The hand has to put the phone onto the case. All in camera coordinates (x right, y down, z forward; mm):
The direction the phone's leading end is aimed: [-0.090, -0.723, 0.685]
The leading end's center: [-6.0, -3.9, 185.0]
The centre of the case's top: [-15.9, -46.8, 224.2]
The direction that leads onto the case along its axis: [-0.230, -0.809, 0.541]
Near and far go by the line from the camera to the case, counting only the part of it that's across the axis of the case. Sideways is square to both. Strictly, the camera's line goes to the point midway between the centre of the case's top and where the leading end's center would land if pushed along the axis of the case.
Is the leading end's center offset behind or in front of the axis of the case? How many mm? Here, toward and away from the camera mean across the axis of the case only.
9 mm in front
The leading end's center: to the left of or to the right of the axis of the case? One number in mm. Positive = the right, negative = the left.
-2
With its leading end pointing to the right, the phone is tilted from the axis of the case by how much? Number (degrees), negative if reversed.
7
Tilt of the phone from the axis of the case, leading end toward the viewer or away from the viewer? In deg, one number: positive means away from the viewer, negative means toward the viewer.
11
